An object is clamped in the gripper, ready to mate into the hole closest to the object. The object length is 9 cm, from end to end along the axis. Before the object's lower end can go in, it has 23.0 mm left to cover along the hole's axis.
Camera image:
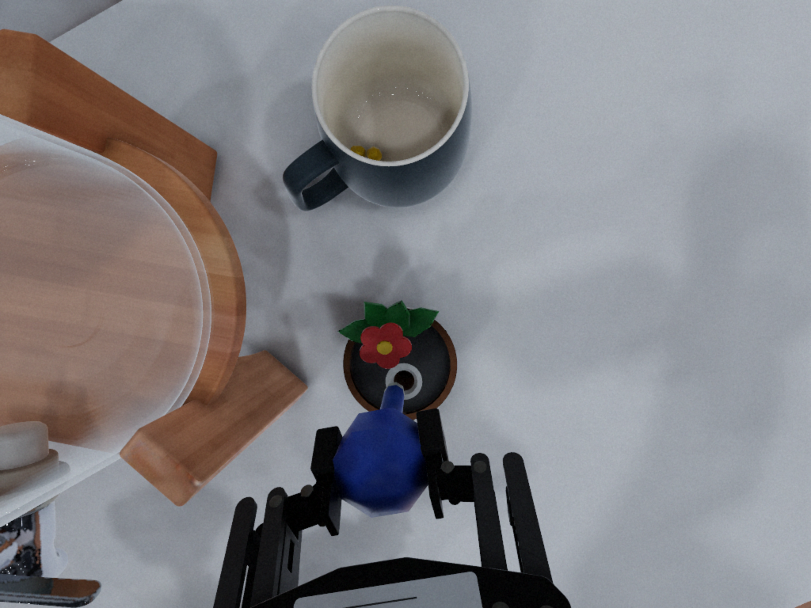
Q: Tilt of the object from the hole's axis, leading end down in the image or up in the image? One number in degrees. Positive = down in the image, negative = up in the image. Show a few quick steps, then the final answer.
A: Leading end at (395,389)
50 mm back along its center line: (387,431)
If it were straight, that would be at (386,420)
The difference has a component of 10.8 px down in the image
At about 2.35 px/mm, that's 10.8 / 2.35 = 4.6 mm
Its back end leans asin(4.6 / 50) = 5° that way, so its leading end points up in the image
Final answer: -5
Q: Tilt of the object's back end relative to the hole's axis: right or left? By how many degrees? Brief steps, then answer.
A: Leading end at (395,389)
50 mm back along its center line: (387,431)
If it were straight, that would be at (386,420)
The difference has a component of 0.7 px right
At about 2.38 px/mm, that's 0.7 / 2.38 = 0.3 mm
Its back end leans asin(0.3 / 50) = 0° that way
Final answer: 0°
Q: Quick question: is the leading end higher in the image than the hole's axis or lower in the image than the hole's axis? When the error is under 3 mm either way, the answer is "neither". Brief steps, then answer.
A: Leading end at (395,389), hole at (403,381)
Gap along the axis ≈ 23.0 mm
Pushed straight in, it lands at (397,380)
Its miss has a component of 1.4 px up in the image
Scale that way ≈ 1.66 px/mm
Offset = 1.4 / 1.66 = 0.8 mm
Final answer: neither
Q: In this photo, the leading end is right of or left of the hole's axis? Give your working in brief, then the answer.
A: Leading end at (395,389), hole at (403,381)
Gap along the axis ≈ 23.0 mm
Pushed straight in, it lands at (397,380)
Its miss has a component of 6.2 px left
Scale that way ≈ 1.68 px/mm
Offset = 6.2 / 1.68 = 3.7 mm
Final answer: left
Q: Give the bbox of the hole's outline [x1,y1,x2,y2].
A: [391, 368, 416, 394]
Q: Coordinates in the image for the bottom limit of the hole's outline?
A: (403,394)
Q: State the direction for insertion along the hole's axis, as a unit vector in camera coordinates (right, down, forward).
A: [0.04, -0.05, 1.00]
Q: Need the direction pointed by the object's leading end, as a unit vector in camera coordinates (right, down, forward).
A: [0.04, -0.14, 0.99]
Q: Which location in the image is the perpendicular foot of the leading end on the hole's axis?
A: (401,391)
